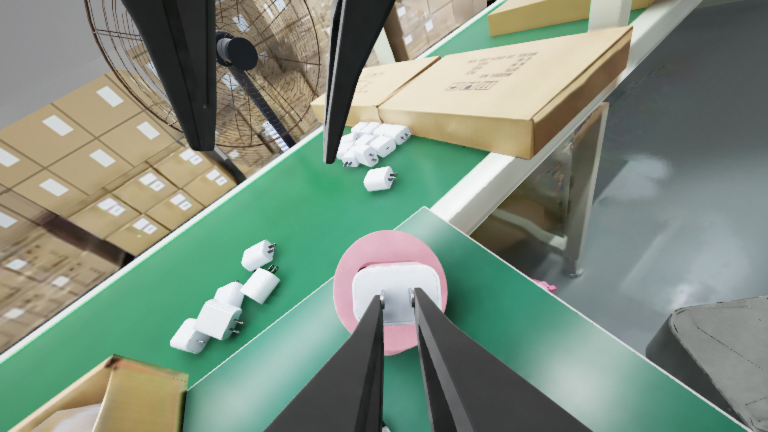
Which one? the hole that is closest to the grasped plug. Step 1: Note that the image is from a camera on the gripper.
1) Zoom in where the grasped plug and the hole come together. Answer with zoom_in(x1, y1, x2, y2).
zoom_in(310, 210, 480, 380)
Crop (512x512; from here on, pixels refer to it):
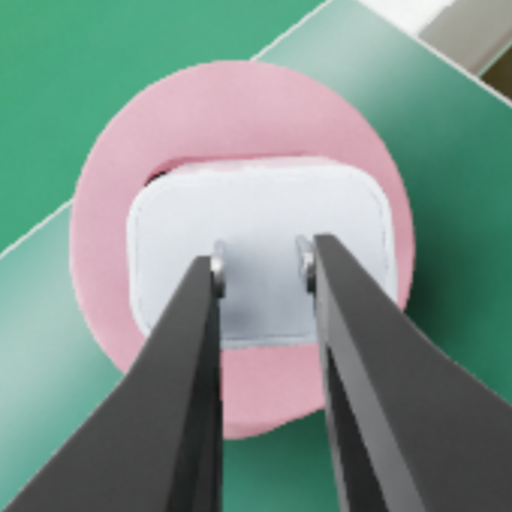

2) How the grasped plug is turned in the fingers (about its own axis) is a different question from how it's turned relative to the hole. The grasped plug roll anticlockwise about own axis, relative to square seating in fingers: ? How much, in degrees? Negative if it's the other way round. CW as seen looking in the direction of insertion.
0.7

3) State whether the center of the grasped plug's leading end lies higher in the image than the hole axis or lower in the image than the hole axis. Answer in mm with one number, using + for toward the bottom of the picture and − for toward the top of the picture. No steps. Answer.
-0.2

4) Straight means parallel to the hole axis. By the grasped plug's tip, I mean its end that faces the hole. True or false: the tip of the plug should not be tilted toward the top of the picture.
True

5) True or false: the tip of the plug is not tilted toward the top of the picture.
False

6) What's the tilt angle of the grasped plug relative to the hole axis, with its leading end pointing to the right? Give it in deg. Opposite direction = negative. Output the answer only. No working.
12.3

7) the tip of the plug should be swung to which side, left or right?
left

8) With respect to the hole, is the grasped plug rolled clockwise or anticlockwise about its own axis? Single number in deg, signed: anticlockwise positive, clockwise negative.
-0.1

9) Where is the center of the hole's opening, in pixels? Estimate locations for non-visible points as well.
(249, 227)

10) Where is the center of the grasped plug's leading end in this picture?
(256, 223)

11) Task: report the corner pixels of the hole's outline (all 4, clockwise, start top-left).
(138, 159), (341, 149), (361, 297), (145, 316)

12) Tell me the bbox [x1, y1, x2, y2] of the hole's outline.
[138, 149, 361, 316]

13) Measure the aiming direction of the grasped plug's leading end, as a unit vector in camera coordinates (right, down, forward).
[0.03, 0.14, 0.99]

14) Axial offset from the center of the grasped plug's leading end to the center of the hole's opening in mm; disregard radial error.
Unclear when looking along the axis: roughly 0 to 11 mm. A look from the side would settle it.

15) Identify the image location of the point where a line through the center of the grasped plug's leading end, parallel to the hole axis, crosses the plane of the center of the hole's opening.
(249, 226)
